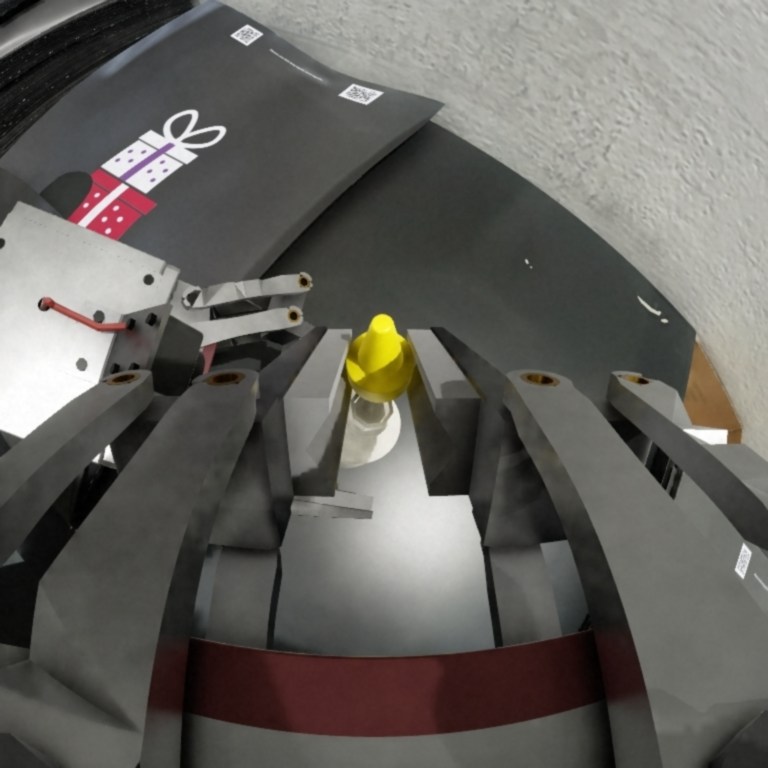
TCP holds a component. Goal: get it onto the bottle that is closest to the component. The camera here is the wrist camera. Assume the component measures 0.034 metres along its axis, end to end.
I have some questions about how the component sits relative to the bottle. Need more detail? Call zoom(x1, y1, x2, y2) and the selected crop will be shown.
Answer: zoom(330, 290, 500, 460)
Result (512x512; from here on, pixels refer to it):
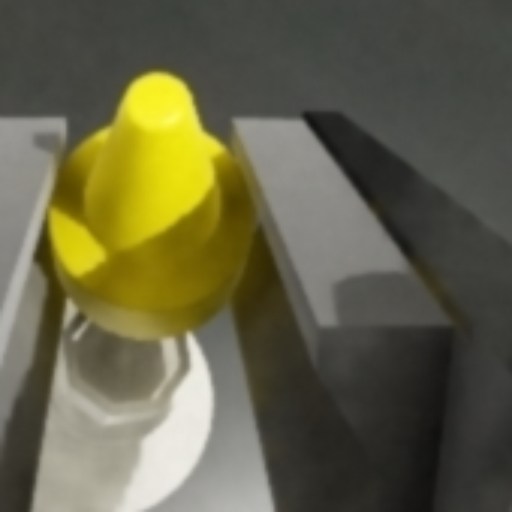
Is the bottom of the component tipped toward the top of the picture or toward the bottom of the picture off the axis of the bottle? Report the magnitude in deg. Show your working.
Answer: Bottom at x=149, y=250
30 mm back along its center line: x=157, y=122
If it were straight, that would be at x=209, y=151
The difference has a component of 27.4 px toward the top of the picture
At about 11.61 px/mm, that's 27.4 / 11.61 = 2.4 mm
Its tail end leans asin(2.4 / 30) = 5° that way, so its bottom points toward the bottom of the picture
=> 5 degrees down
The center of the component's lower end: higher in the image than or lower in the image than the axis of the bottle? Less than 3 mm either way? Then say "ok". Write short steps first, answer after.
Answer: Bottom at x=149, y=250, bottle at x=126, y=350
Gap along the axis ≈ 14.1 mm
Pushed straight on, it lands at x=130, y=282
Its miss has a component of 68.6 px toward the top of the picture
Scale that way ≈ 8.46 px/mm
Offset = 68.6 / 8.46 = 8.1 mm
=> Higher
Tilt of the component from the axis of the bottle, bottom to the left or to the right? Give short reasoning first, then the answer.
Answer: Bottom at x=149, y=250
30 mm back along its center line: x=157, y=122
If it were straight, that would be at x=209, y=151
The difference has a component of 51.1 px to the left
At about 12.3 px/mm, that's 51.1 / 12.3 = 4.2 mm
Its tail end leans asin(4.2 / 30) = 8° that way, so its bottom points to the right
=> Right
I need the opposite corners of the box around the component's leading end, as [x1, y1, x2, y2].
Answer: [54, 163, 244, 342]
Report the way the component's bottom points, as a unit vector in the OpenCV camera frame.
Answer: [-0.03, 0.32, 0.95]
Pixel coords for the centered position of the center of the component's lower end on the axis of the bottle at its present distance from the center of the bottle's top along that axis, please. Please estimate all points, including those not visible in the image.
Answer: x=145, y=326
